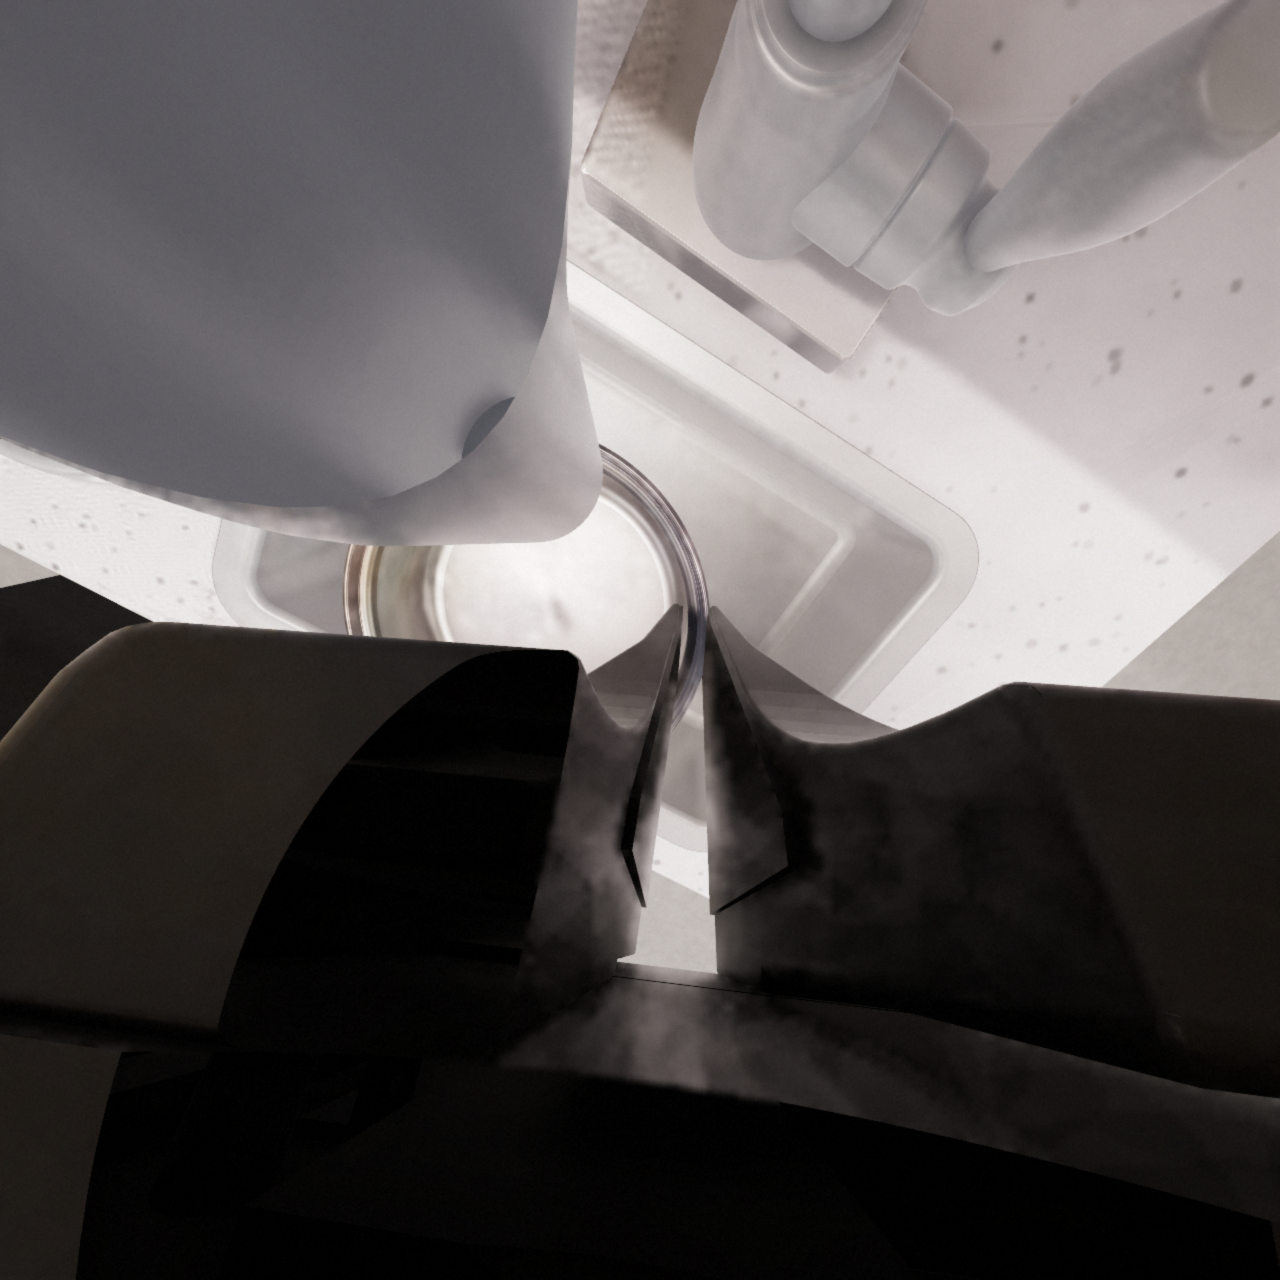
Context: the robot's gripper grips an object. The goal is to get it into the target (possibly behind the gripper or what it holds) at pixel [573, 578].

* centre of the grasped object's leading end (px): [552, 604]
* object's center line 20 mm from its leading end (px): [532, 617]
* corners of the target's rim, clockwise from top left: [340, 159], [960, 555], [718, 838], [238, 598]
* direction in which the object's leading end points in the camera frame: [0.10, -0.24, 0.96]
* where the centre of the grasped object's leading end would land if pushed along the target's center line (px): [573, 576]

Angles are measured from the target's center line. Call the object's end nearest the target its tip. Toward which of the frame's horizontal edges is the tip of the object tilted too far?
Toward the bottom edge
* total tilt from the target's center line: 8°
